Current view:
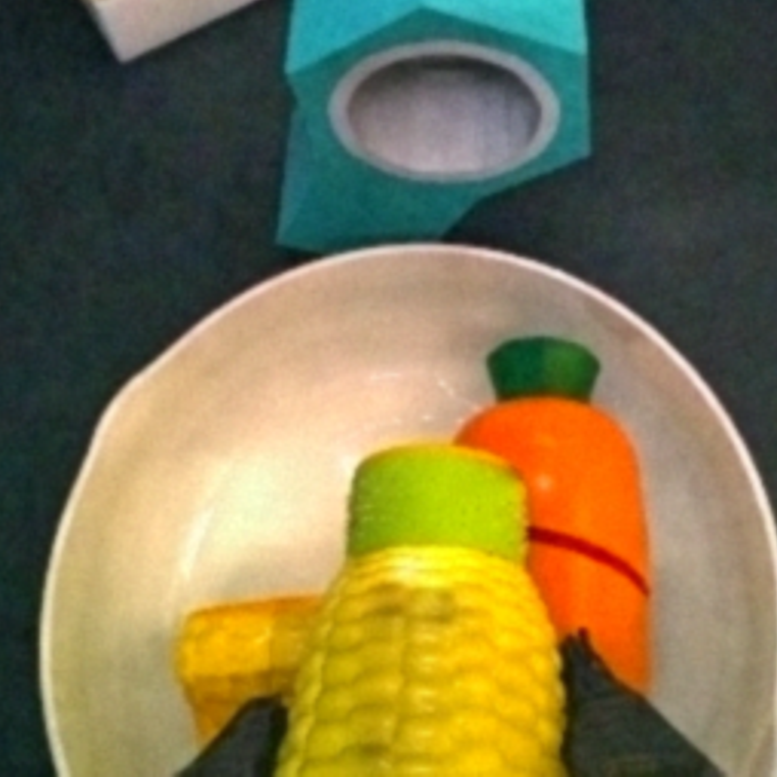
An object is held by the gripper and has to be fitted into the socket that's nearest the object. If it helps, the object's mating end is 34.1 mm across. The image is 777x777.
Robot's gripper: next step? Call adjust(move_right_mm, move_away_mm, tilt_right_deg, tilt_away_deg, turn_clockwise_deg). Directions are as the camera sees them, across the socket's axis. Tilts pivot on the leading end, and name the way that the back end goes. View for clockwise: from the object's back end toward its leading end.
adjust(0.3, -2.5, 1, 2, 0)
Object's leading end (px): (438, 476)
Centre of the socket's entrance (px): (444, 117)
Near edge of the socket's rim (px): (444, 53)
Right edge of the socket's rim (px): (542, 118)
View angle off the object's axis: 69°
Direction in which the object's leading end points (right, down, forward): [0.03, -0.78, 0.63]
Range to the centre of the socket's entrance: 19.6 cm

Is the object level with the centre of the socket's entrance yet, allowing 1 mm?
No
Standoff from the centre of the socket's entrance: 64 mm
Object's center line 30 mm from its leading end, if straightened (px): (435, 708)
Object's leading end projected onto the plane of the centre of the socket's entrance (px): (442, 125)
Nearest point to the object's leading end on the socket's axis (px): (440, 470)
